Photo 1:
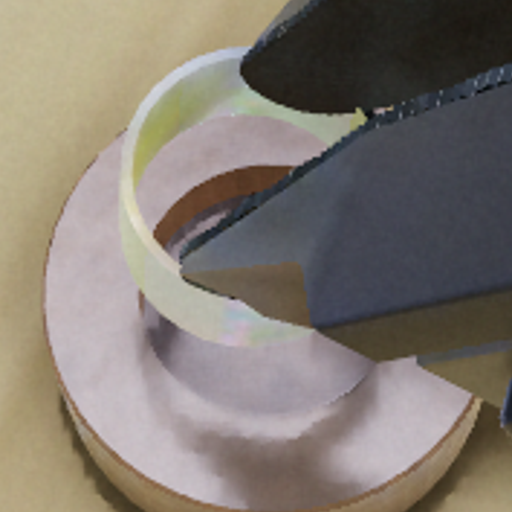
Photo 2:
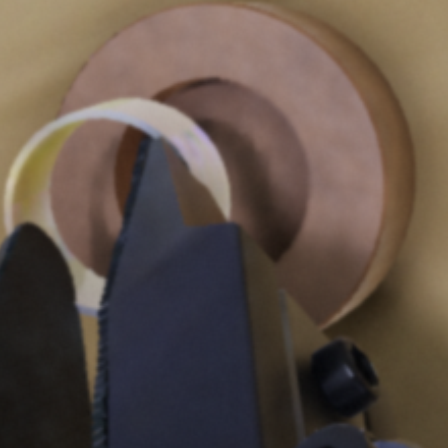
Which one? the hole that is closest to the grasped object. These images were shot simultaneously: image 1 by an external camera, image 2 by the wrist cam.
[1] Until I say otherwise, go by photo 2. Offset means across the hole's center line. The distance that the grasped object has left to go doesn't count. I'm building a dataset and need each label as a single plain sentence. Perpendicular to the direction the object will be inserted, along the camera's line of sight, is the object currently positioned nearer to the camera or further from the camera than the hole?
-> It is positioned further from the camera.
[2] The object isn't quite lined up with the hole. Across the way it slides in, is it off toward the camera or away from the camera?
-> away
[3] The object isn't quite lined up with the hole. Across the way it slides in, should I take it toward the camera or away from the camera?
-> toward
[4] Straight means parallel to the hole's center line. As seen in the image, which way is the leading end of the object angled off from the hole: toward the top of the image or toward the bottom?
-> top
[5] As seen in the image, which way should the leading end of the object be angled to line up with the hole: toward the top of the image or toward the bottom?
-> bottom
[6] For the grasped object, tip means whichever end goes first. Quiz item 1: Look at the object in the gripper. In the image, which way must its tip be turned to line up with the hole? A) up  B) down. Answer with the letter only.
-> B
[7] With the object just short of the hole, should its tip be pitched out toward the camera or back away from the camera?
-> Out toward the camera
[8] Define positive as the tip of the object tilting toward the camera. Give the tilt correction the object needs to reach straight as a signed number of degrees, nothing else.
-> 2.5
